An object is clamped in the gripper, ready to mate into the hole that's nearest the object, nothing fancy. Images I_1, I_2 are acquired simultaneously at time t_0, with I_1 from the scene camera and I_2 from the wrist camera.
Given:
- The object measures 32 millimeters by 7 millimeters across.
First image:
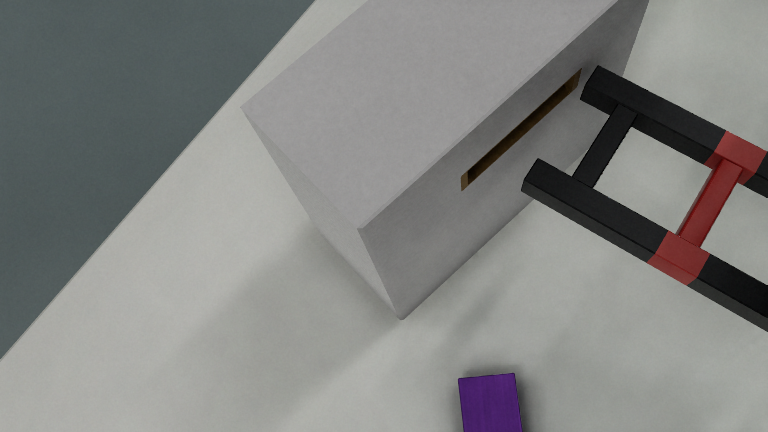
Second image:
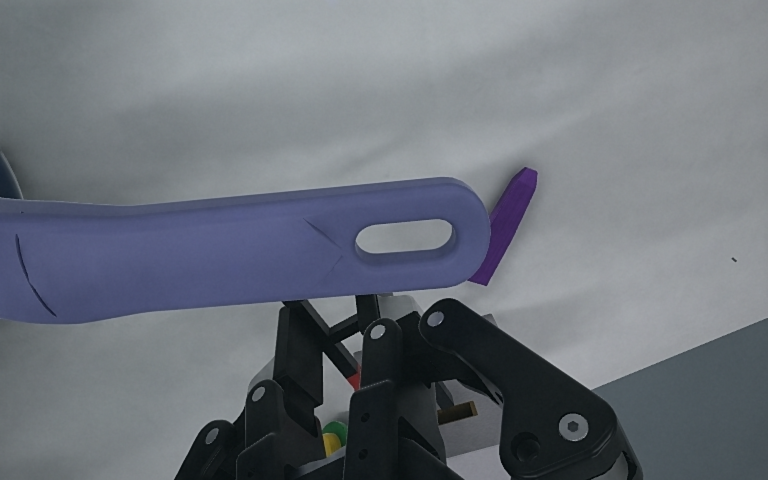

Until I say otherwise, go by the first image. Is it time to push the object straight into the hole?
Not yet. Swing the object's rear end 12 degrees toward the bottom of the picture and 8 degrees to the near side, pivoting on its leading end. Move the object 5.7 mm toward the bottom of the picture and 1.4 mm to the near side. Then slide it straight in.
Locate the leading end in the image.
(559, 127)
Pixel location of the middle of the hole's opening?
(521, 130)
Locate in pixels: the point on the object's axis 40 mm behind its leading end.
(731, 220)
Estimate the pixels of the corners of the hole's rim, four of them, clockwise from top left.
(467, 171), (575, 73), (571, 91), (467, 185)
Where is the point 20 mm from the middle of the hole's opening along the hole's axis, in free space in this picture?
(589, 189)
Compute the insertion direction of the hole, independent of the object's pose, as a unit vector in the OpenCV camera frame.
[-0.66, -0.67, 0.33]
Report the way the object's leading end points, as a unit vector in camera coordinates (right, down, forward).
[-0.83, -0.51, 0.24]
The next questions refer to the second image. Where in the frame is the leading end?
(422, 414)
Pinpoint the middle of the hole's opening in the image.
(437, 418)
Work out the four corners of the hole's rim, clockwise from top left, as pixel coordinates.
(402, 420), (469, 402), (473, 415), (403, 434)
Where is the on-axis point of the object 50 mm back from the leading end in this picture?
(364, 339)
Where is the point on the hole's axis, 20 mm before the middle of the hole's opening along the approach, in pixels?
(426, 387)
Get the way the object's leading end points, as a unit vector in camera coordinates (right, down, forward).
[0.51, 0.77, 0.38]
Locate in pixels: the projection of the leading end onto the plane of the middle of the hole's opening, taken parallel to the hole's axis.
(425, 423)
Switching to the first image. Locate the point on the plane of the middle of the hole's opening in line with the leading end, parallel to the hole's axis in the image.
(540, 111)
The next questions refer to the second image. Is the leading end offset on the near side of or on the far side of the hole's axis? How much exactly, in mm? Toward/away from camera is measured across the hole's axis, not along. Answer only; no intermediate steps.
near side, 0.2 mm
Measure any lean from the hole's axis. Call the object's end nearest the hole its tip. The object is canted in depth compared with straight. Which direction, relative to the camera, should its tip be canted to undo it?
Away from the camera
